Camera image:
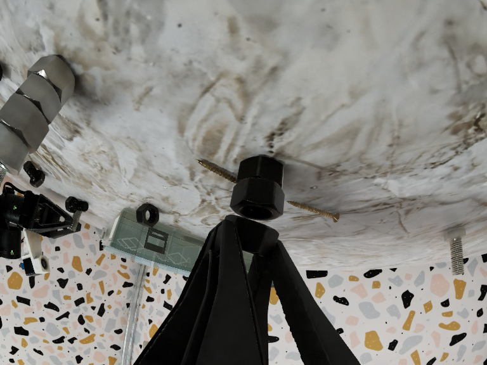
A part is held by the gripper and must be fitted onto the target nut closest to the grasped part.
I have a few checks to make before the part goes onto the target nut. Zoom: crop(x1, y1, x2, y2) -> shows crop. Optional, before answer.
crop(210, 170, 310, 270)
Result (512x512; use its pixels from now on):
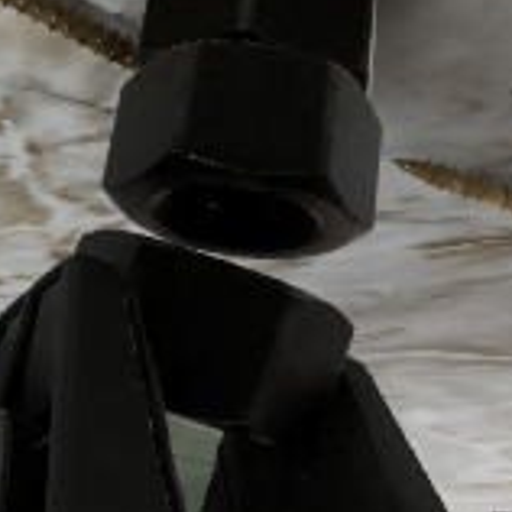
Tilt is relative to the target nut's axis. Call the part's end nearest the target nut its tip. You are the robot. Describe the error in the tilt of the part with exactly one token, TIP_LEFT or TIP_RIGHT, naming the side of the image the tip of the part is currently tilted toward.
TIP_RIGHT
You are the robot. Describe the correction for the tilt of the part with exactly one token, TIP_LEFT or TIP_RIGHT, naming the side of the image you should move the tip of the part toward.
TIP_LEFT
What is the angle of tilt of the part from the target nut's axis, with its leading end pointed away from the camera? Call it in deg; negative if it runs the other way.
-12
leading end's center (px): x=221, y=270
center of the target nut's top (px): x=235, y=221
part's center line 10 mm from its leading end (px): x=180, y=385
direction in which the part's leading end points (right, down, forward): [0.34, -0.91, 0.25]
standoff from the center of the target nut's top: 5.0 mm
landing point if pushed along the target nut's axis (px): x=230, y=214
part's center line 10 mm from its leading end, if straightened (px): x=203, y=388
